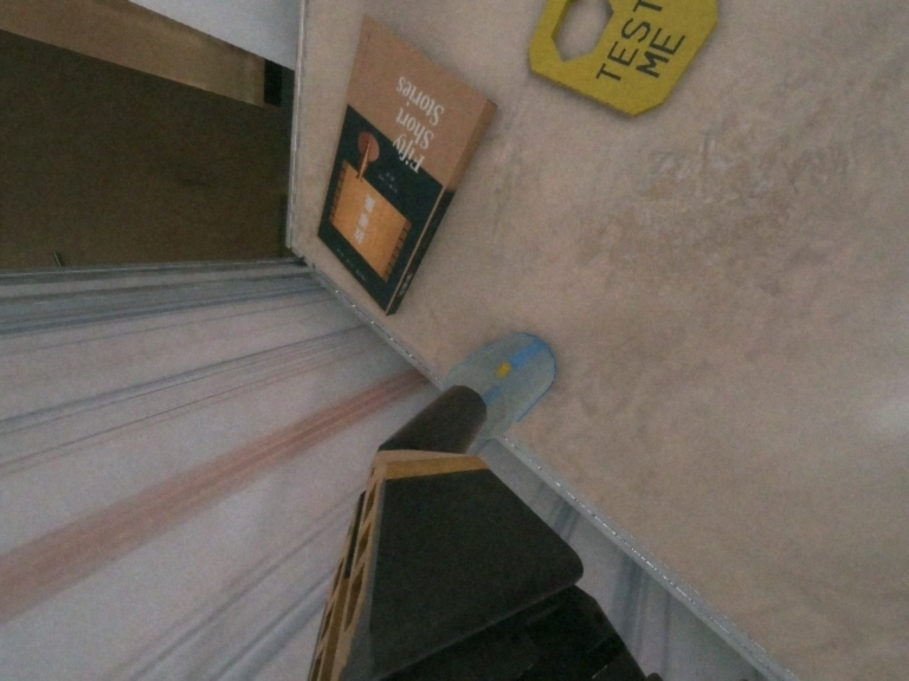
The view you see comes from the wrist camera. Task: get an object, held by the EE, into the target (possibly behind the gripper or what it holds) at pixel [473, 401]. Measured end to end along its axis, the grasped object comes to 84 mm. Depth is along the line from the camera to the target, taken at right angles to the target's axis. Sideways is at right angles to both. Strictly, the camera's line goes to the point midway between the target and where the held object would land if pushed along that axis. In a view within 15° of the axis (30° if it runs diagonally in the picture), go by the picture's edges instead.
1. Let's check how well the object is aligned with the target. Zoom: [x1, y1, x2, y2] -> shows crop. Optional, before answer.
[370, 300, 550, 480]
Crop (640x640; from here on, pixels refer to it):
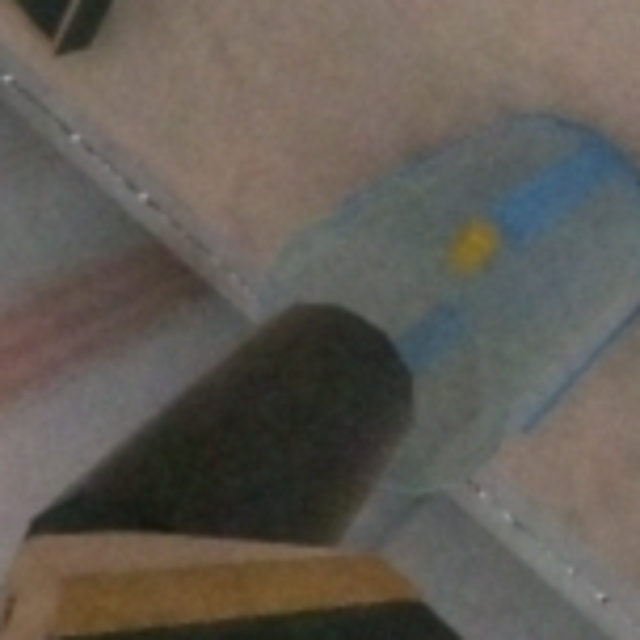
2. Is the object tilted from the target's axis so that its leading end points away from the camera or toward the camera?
away
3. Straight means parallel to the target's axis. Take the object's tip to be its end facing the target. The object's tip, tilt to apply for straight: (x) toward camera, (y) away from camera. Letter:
x
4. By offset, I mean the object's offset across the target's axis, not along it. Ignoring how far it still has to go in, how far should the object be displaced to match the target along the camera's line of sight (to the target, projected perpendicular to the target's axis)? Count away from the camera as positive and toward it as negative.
-7 mm
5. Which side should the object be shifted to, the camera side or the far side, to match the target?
The camera side, 7 mm.
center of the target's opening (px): (367, 362)
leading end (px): (326, 390)
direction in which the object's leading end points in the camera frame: [0.37, -0.20, 0.91]
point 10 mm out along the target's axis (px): (335, 386)
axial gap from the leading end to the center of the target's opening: 5 mm
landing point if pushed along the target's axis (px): (343, 377)
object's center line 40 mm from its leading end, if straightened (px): (170, 506)
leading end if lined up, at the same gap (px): (350, 374)
